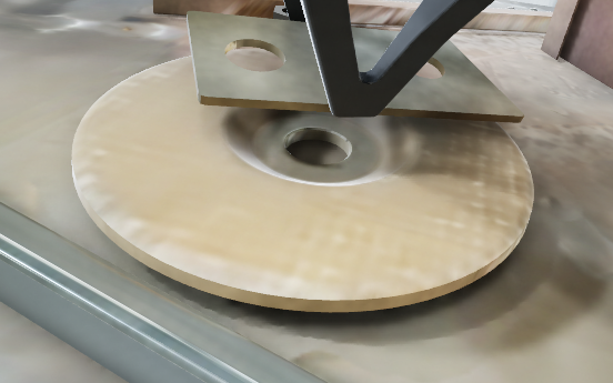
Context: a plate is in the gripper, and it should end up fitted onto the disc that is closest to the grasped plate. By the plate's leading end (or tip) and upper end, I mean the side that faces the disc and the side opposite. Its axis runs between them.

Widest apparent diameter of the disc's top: 460 px
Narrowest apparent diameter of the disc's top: 241 px

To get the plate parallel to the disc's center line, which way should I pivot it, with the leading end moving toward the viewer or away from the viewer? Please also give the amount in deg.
Toward, 8 degrees

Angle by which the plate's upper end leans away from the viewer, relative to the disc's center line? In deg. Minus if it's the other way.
-8
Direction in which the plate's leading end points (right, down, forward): [-0.26, 0.76, 0.60]
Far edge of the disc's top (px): [336, 51]

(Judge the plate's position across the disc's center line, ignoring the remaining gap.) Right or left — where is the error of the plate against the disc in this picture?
Right

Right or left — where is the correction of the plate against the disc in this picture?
Left

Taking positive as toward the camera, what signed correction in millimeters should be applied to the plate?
+15.2 mm

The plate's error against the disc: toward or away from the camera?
Away

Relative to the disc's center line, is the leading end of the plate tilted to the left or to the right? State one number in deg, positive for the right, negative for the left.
-6
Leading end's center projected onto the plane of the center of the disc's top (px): [350, 111]
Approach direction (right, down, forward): [-0.17, 0.85, 0.49]
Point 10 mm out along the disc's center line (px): [325, 101]
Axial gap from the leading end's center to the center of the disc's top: 15.6 mm
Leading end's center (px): [357, 71]
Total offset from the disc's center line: 17.6 mm
